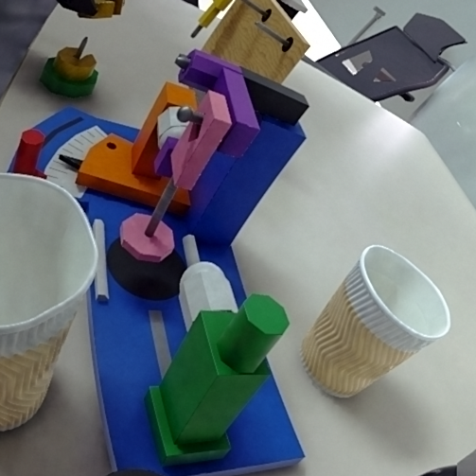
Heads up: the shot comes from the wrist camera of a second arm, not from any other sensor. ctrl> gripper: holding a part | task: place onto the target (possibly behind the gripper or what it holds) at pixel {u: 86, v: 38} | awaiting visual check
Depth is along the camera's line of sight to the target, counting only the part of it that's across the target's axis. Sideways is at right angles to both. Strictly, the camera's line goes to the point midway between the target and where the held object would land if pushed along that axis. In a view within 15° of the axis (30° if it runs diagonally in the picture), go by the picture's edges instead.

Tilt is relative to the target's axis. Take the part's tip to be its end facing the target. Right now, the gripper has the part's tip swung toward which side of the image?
Right

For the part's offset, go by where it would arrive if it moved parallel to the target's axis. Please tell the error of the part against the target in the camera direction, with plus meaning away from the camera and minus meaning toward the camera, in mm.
-4 mm

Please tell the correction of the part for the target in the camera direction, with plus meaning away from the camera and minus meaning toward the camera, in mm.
+4 mm
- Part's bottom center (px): [98, 14]
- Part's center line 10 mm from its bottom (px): [100, 2]
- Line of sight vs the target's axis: 68°
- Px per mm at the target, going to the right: 1.1

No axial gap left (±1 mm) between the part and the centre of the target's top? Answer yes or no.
No
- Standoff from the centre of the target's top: 23 mm
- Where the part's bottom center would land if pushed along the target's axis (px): [86, 40]
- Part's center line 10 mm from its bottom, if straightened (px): [104, 4]
